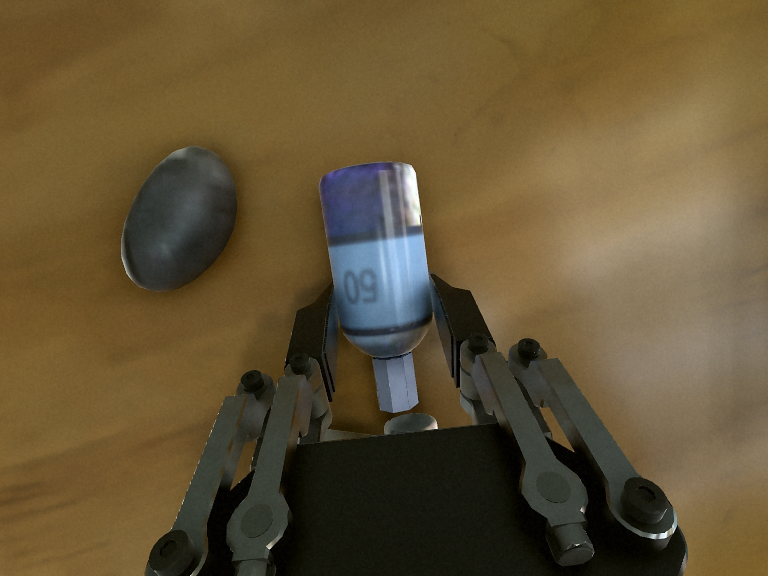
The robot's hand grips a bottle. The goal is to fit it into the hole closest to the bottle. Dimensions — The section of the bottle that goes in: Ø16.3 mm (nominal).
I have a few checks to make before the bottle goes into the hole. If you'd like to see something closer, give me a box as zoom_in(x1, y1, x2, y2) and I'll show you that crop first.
zoom_in(310, 260, 520, 470)
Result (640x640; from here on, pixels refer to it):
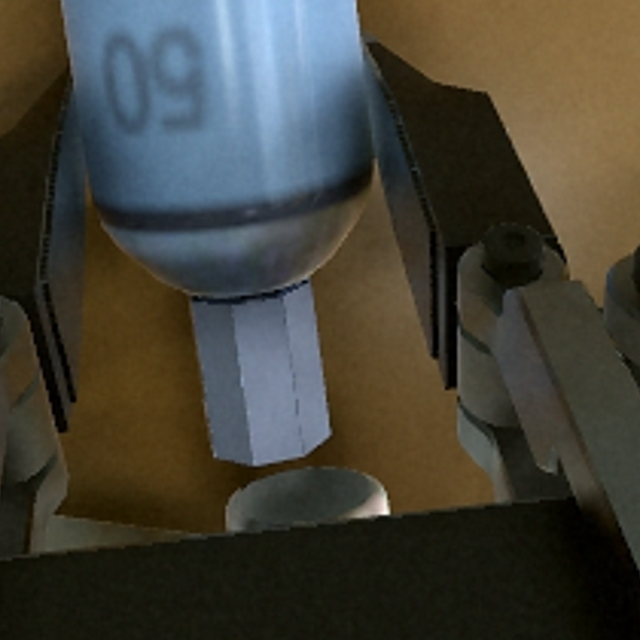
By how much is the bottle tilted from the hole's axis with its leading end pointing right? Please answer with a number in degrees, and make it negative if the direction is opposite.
0.4
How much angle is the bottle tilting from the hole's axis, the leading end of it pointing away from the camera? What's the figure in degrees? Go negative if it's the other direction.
5.9
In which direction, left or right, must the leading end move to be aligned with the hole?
right
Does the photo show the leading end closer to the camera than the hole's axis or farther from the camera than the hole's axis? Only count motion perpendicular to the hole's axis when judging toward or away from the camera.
farther
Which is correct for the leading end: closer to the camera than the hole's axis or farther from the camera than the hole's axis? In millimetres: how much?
3 mm farther
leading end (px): (268, 436)
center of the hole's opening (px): (304, 493)
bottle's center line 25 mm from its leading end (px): (244, 264)
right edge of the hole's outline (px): (373, 485)
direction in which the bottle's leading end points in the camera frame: [0.14, 0.98, 0.13]
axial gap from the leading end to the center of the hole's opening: 8 mm
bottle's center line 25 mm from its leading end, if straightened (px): (245, 259)
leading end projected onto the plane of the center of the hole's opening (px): (275, 489)
